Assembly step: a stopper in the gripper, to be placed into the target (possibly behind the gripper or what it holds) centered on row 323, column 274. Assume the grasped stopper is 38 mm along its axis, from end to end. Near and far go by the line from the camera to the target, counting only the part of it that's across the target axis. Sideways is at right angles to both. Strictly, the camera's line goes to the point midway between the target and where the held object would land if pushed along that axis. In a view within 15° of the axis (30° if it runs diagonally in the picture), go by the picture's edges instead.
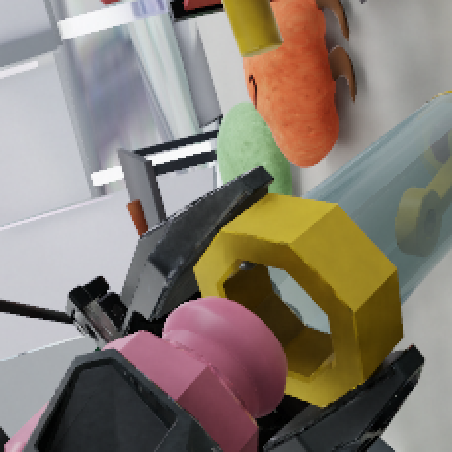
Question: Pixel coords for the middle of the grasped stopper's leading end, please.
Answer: x=238, y=343
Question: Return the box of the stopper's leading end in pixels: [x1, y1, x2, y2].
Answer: [189, 292, 292, 390]
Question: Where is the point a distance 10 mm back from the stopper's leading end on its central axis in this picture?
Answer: x=201, y=384
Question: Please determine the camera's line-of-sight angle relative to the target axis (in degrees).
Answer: 55.1 degrees
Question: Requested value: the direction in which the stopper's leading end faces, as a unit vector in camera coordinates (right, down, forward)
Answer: [0.58, -0.65, 0.49]
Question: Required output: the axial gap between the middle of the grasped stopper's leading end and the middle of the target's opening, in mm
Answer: 12 mm
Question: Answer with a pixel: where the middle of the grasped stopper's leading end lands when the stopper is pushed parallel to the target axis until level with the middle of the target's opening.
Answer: x=282, y=303
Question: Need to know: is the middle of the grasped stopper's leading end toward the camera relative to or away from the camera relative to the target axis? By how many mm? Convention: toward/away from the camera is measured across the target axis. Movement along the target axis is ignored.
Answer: Toward, 6 mm
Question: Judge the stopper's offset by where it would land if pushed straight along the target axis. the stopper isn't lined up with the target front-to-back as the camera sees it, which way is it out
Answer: forward, toward the camera
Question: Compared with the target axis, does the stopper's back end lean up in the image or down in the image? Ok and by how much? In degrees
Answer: Down, 4.5 degrees
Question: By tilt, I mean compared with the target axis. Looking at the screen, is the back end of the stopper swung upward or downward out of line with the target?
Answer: downward
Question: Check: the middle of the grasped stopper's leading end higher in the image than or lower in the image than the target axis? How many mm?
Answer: Higher, 1 mm
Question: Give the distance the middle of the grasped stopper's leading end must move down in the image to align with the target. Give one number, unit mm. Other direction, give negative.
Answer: 1
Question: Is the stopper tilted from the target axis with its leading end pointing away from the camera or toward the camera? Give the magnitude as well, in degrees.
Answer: Away, 1.0 degrees
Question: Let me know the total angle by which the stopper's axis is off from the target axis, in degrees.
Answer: 4.6 degrees
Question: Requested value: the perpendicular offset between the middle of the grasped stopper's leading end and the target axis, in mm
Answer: 6 mm
